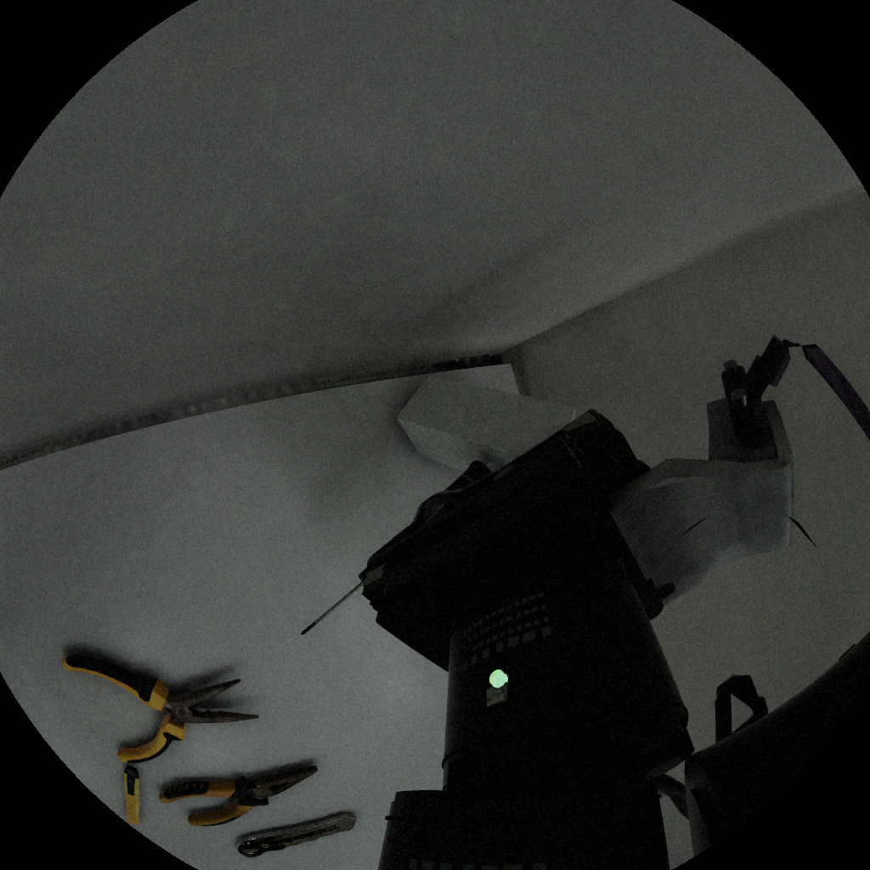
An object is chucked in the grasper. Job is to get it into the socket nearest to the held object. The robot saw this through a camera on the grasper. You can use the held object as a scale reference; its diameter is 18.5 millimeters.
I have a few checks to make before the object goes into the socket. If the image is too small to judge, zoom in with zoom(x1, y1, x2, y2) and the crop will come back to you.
zoom(440, 400, 560, 520)
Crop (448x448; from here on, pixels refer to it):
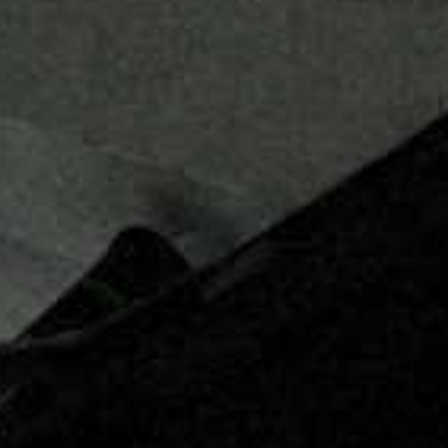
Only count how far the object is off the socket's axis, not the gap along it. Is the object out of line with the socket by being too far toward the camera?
Yes
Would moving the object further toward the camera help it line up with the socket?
No
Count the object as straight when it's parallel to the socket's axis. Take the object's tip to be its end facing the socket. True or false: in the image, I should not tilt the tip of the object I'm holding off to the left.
False
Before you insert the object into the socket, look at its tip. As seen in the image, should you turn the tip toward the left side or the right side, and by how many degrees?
The left side, 14 degrees
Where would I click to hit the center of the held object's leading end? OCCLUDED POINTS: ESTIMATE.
(168, 262)
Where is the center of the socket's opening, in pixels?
(233, 274)
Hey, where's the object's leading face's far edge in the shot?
(159, 280)
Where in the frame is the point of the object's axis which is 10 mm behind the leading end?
(126, 302)
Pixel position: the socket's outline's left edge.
(175, 241)
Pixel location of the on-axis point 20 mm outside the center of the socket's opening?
(177, 372)
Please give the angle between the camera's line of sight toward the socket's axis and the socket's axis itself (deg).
66°
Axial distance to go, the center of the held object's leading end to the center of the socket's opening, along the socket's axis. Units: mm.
5.6 mm
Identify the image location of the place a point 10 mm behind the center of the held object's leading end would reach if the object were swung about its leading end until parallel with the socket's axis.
(138, 311)
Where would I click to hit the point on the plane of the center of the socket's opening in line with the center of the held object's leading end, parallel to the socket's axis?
(184, 235)
